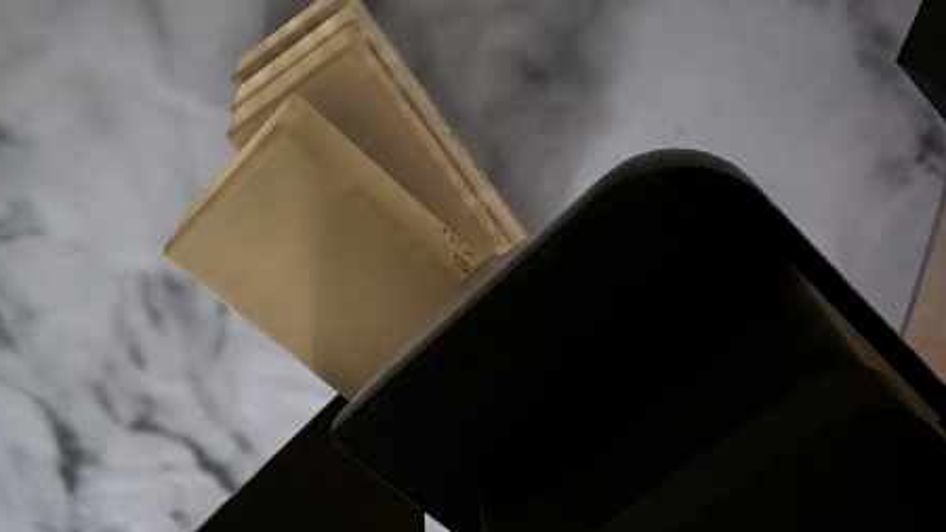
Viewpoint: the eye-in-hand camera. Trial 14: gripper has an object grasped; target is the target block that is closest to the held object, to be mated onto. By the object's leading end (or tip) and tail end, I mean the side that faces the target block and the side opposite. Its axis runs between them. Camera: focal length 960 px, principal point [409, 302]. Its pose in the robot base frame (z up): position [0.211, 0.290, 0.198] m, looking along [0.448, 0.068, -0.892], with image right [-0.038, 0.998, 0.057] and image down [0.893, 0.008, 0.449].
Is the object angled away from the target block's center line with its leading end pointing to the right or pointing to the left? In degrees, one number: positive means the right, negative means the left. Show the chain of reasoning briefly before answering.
Leading end at [436, 322]
10 mm back along its center line: [437, 357]
If it were straight, that would be at [442, 356]
The difference has a component of 5.8 px to the left
At about 7.2 px/mm, that's 5.8 / 7.2 = 0.8 mm
Its tail end leans asin(0.8 / 10) = 5° that way, so its leading end points to the right
Final answer: 5

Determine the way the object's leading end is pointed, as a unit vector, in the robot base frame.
[-0.02, 0.08, -1.00]

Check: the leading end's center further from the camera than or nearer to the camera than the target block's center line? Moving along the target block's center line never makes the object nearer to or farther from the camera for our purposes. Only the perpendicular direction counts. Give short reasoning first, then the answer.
Leading end at [436, 322], target block at [428, 274]
Gap along the axis ≈ 13.0 mm
Pushed straight on, it lands at [430, 284]
Its miss has a component of 9.7 px further from the camera
Scale that way ≈ 5.64 px/mm
Offset = 9.7 / 5.64 = 1.7 mm
Final answer: further

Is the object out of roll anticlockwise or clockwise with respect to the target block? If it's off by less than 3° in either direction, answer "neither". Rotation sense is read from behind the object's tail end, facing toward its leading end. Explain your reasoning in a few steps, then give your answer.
Across its leading end, its midline runs from [237, 153] to [606, 466]
Matched to the target block, that would run from [277, 117] to [567, 490]
So it's rolled about 12° anticlockwise
Final answer: anticlockwise

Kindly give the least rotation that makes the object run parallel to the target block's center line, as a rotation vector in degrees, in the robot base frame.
[-4, -1, 0]
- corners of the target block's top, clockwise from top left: [219, 136], [351, 39], [607, 392], [490, 462]
